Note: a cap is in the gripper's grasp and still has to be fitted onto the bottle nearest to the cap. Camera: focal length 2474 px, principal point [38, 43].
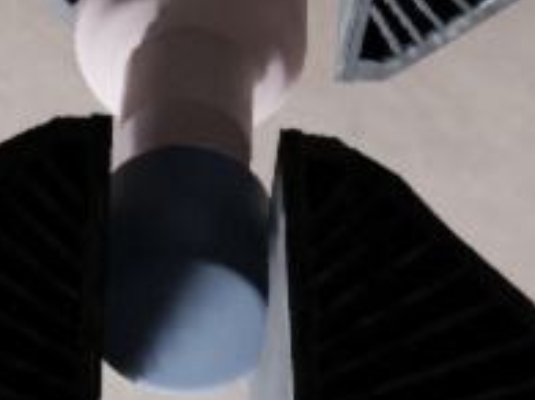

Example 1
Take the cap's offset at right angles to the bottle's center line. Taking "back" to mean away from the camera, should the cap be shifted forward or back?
forward
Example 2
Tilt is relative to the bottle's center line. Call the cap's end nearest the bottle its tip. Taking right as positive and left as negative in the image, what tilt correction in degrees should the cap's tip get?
2°
